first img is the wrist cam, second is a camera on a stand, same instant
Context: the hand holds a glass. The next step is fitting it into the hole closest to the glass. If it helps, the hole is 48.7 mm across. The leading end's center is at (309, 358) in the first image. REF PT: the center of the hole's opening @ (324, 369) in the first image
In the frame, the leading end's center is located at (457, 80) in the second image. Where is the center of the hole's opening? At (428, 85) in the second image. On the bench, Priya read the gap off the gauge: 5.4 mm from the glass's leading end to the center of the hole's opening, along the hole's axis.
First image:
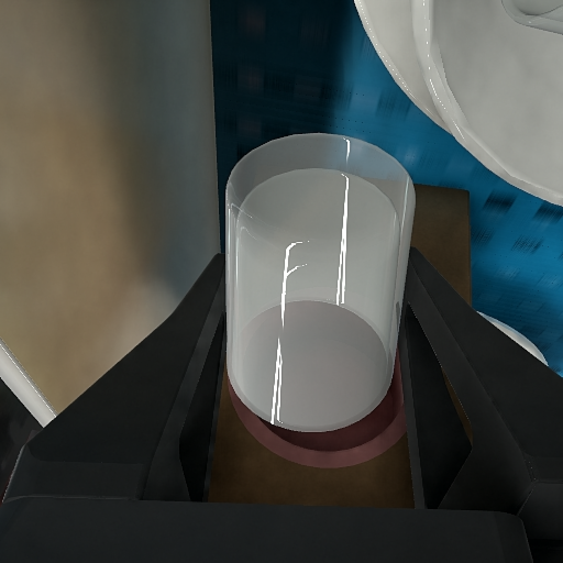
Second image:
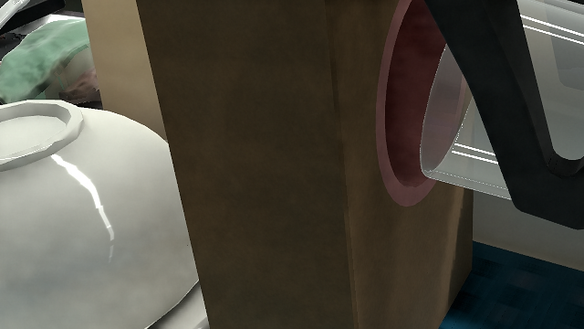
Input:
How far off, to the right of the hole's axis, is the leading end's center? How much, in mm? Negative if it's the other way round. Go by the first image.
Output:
-4.7
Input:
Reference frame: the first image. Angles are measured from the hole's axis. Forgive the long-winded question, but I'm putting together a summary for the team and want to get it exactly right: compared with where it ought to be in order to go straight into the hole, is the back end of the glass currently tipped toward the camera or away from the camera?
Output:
Away
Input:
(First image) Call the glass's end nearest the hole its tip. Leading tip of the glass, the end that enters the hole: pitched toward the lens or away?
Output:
Toward the lens
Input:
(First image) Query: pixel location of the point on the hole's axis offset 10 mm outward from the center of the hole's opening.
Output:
(326, 354)
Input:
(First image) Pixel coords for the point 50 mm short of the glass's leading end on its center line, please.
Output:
(318, 226)
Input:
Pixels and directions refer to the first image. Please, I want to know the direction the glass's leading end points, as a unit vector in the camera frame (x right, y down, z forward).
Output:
[0.00, 0.69, 0.72]
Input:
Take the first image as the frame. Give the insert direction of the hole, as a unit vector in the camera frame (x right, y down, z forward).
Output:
[0.01, 0.55, 0.84]
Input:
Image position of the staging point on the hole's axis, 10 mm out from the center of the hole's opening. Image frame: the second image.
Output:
(470, 90)
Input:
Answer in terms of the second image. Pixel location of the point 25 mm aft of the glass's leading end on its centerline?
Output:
(566, 110)
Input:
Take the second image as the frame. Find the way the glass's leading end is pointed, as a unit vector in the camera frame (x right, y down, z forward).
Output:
[-0.86, -0.32, 0.39]
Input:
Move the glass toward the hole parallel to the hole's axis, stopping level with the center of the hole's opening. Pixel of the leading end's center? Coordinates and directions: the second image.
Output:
(436, 78)
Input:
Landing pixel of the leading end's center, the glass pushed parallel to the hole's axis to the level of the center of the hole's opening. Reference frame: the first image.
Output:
(308, 366)
